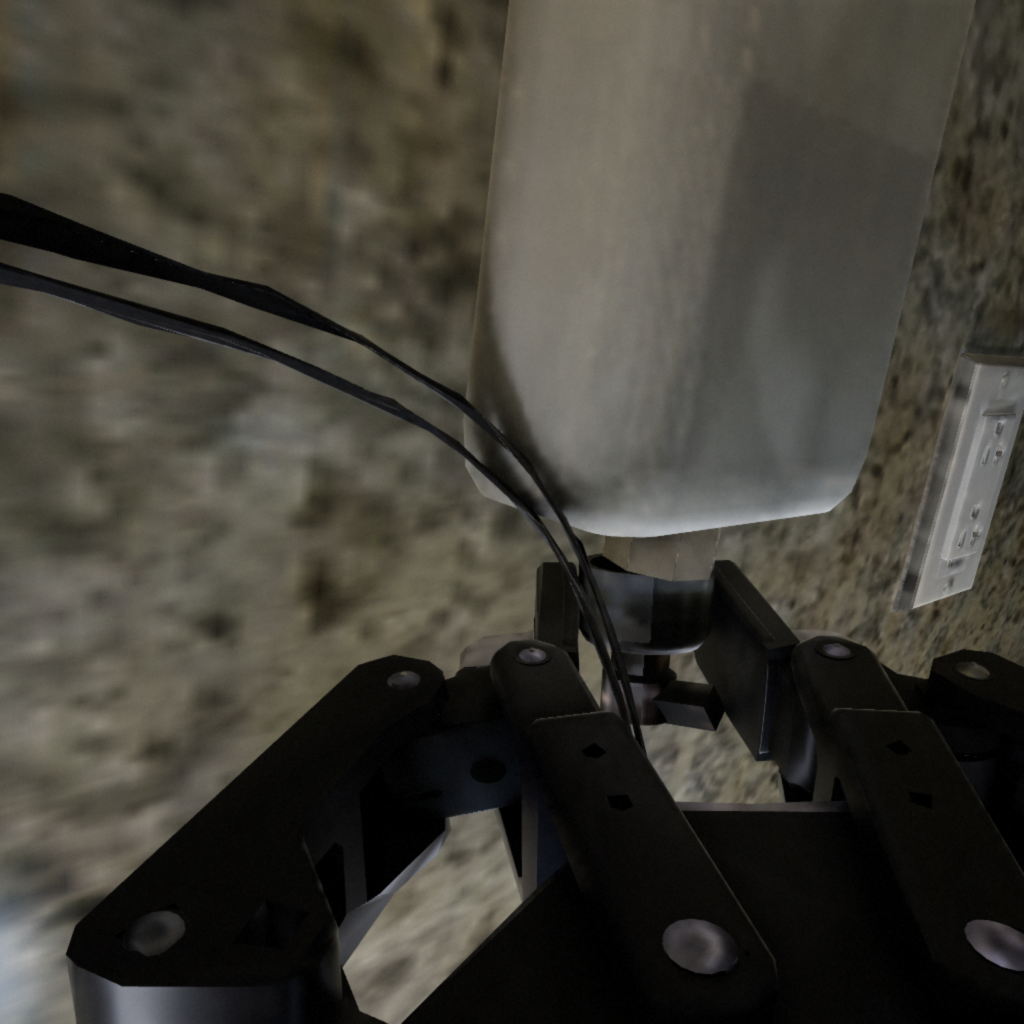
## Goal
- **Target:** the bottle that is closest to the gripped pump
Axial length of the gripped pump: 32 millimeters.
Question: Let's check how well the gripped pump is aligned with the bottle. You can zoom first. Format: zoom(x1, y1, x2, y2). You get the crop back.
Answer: zoom(490, 450, 780, 740)
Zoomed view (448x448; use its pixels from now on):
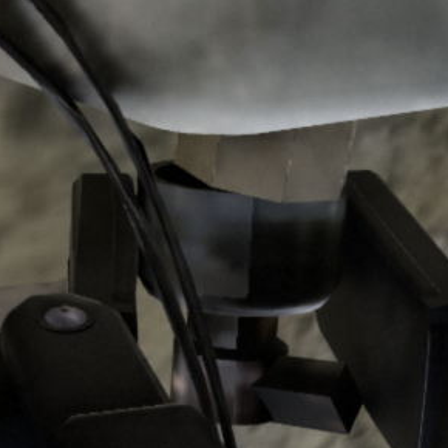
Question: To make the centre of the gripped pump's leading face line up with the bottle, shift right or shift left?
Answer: Right
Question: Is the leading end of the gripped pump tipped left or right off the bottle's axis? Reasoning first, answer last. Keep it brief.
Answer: Leading end at (241, 170)
20 mm back along its center line: (231, 326)
If it were straight, that would be at (214, 318)
The difference has a component of 18.2 px right
At about 8.06 px/mm, that's 18.2 / 8.06 = 2.3 mm
Its back end leans asin(2.3 / 20) = 7° that way, so its leading end points left
Answer: Left
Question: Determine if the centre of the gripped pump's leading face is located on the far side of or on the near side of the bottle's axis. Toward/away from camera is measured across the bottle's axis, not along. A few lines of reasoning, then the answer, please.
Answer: Leading end at (241, 170), bottle at (260, 171)
Gap along the axis ≈ 3.9 mm
Pushed straight on, it lands at (247, 140)
Its miss has a component of 27.9 px to the far side
Scale that way ≈ 2.42 px/mm
Offset = 27.9 / 2.42 = 11.5 mm
Answer: Far side
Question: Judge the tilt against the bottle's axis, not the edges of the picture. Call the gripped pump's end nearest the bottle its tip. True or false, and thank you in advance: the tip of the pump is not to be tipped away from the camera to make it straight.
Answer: True
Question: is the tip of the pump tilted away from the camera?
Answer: yes
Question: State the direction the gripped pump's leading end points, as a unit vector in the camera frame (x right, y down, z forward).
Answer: [0.04, -0.99, -0.16]
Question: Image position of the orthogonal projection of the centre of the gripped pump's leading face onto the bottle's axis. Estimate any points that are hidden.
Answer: (254, 203)
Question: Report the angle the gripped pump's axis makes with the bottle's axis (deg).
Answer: 8 deg
